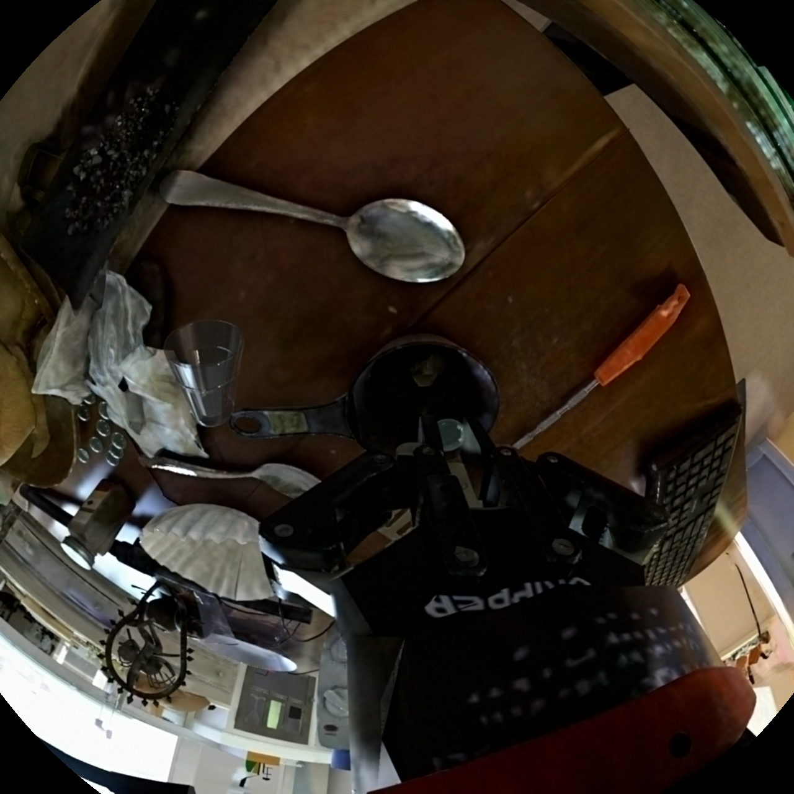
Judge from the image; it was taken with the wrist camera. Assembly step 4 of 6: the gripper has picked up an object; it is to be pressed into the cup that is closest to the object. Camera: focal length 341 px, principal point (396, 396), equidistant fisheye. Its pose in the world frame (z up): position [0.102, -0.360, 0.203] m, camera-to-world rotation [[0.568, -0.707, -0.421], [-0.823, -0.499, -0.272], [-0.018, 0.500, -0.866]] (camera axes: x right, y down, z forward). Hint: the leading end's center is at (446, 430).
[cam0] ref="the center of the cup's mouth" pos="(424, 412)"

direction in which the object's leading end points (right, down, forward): [0.00, -0.56, 0.83]
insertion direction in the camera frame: [0.02, -0.50, 0.87]
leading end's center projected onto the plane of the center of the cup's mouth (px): (442, 408)

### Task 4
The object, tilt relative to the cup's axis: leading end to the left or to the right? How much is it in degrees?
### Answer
1° left

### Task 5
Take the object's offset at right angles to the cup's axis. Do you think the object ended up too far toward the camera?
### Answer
Yes

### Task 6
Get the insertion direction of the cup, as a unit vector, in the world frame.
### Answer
[0.00, 0.00, -1.00]

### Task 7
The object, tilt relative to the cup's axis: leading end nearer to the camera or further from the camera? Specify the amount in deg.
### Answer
4° nearer

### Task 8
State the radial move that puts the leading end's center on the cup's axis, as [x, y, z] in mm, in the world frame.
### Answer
[-8.3, 6.6, 0.0]
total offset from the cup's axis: 10.6 mm
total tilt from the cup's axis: 4°
